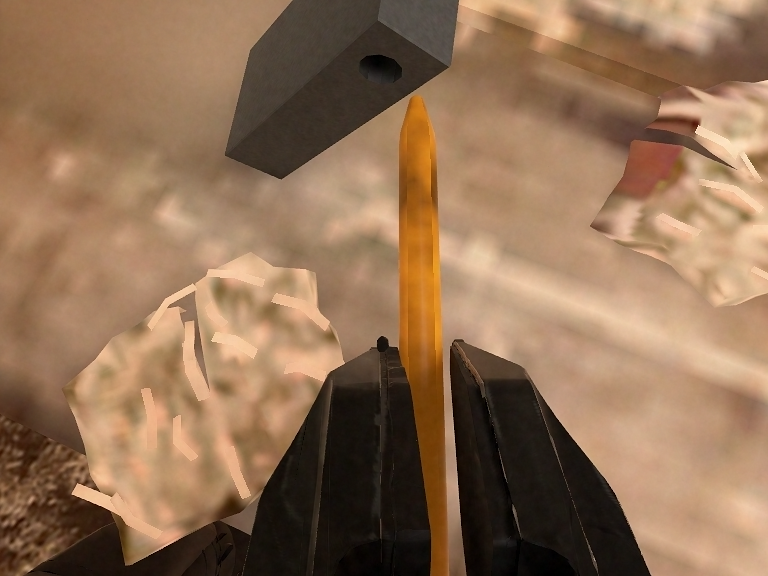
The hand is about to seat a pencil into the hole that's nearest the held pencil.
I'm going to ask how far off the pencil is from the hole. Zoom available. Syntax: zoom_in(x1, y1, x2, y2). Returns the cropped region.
zoom_in(300, 10, 510, 220)
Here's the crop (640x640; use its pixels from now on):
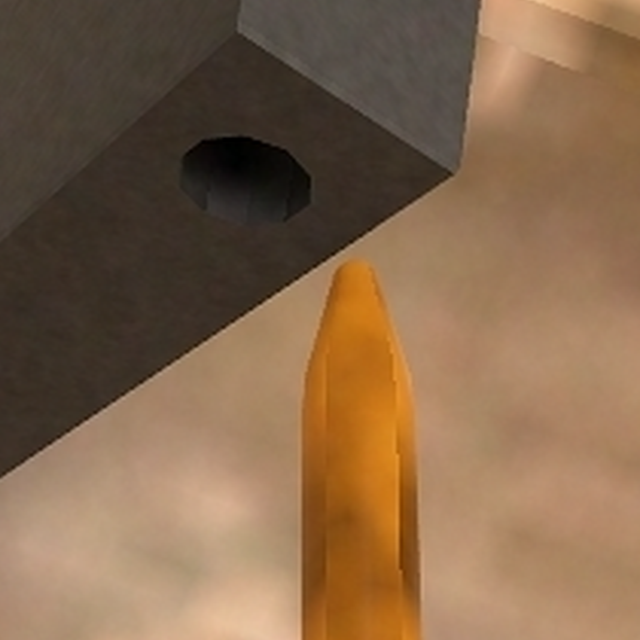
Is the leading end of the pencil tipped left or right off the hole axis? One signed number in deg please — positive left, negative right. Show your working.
Leading end at [354, 266]
20 mm back along its center line: [358, 515]
If it were straight, that would be at [318, 520]
The difference has a component of 38.3 px right
At about 14.95 px/mm, that's 38.3 / 14.95 = 2.6 mm
Its tail end leans asin(2.6 / 20) = 7° that way, so its leading end points left
Final answer: 7
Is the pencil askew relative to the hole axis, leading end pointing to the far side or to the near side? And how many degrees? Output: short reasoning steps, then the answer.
If it were straight, the pencil would be seen about 55° from end-on
It's seen about 52° from end-on
Its tail end leans 55 - 52 = 3° to the near side, so its leading end points to the far side
Final answer: Far side, 3°
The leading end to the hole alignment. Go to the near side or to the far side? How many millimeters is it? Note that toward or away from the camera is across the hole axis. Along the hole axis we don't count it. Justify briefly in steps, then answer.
Leading end at [354, 266], hole at [244, 182]
Gap along the axis ≈ 7.4 mm
Pushed straight in, it lands at [367, 177]
Its miss has a component of 24.8 px to the near side
Scale that way ≈ 8.96 px/mm
Offset = 24.8 / 8.96 = 2.8 mm
Final answer: Far side, 2.8 mm
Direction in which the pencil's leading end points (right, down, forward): [0.01, -0.94, 0.34]
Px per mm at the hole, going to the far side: 8.8
